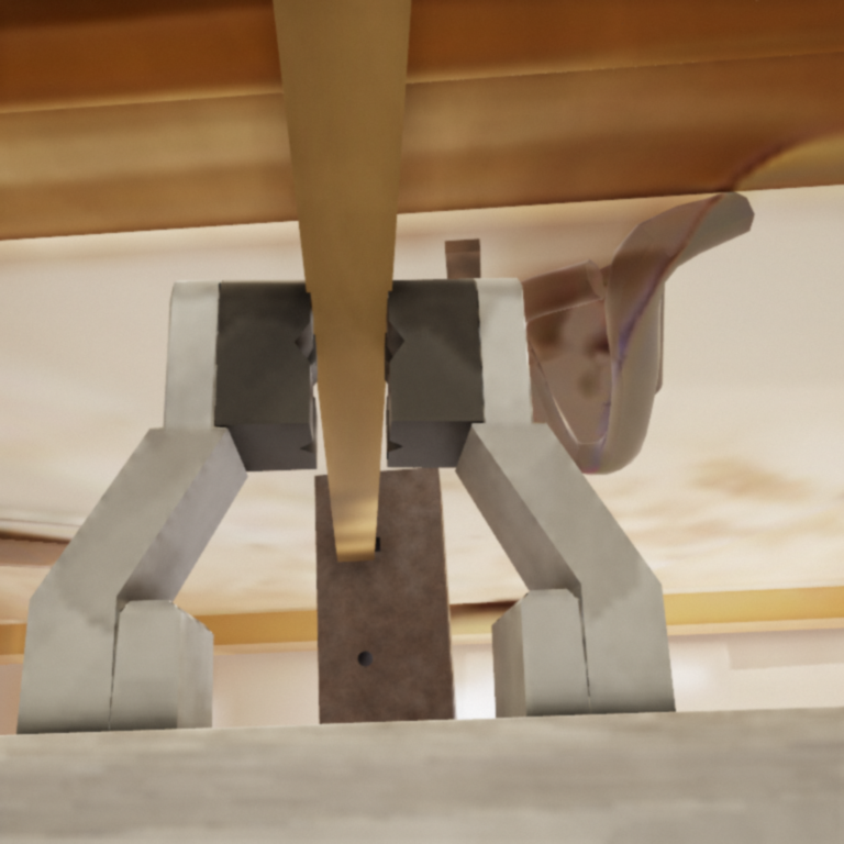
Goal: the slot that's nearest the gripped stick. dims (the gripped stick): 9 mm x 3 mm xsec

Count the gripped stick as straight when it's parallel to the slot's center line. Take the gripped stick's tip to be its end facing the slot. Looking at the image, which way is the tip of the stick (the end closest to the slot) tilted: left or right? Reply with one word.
left
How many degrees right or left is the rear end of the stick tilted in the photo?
6° right.
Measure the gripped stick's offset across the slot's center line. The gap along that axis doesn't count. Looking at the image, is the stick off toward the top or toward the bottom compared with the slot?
It's off toward the bottom of the image.
